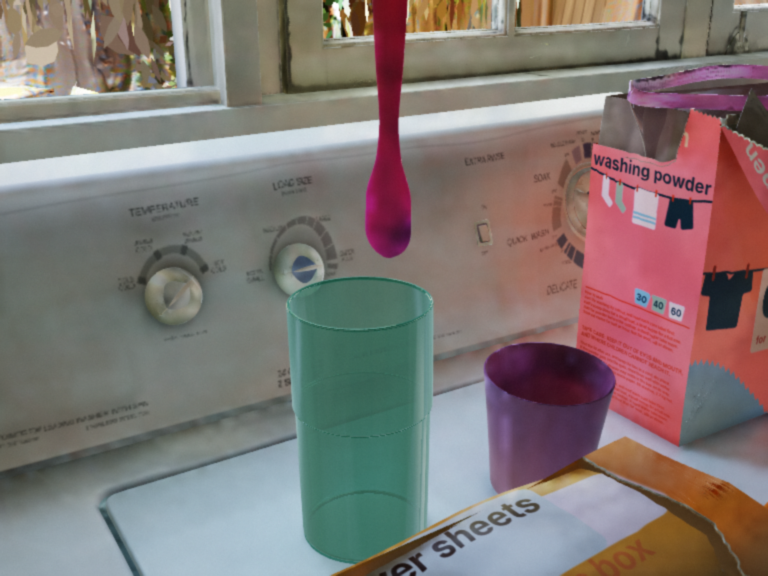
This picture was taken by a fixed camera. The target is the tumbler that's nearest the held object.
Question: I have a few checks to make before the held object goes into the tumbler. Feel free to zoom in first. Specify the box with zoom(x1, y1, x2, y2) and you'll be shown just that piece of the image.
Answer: zoom(250, 80, 540, 370)
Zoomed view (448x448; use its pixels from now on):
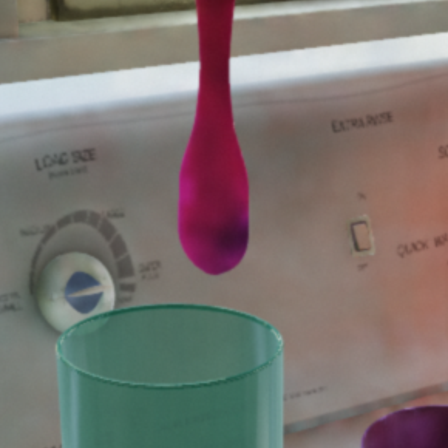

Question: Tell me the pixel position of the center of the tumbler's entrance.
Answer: x=169, y=342

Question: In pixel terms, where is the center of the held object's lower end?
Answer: x=212, y=273

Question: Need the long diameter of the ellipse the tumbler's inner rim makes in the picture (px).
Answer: 216 px

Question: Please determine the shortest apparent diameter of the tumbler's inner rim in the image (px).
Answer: 77 px

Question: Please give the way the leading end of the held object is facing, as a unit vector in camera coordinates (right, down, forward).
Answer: [0.00, 0.94, 0.35]

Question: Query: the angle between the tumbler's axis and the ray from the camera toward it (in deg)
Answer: 69 degrees

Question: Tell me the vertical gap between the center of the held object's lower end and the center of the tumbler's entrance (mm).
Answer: 11.4 mm

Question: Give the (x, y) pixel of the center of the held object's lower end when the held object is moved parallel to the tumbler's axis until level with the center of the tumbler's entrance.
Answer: x=213, y=303

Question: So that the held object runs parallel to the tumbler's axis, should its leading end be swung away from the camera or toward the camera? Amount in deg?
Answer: 0 degrees

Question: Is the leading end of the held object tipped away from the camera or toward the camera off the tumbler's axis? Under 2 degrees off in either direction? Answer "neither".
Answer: neither

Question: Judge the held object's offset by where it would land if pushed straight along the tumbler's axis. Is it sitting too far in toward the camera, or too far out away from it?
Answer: Too far out away from it
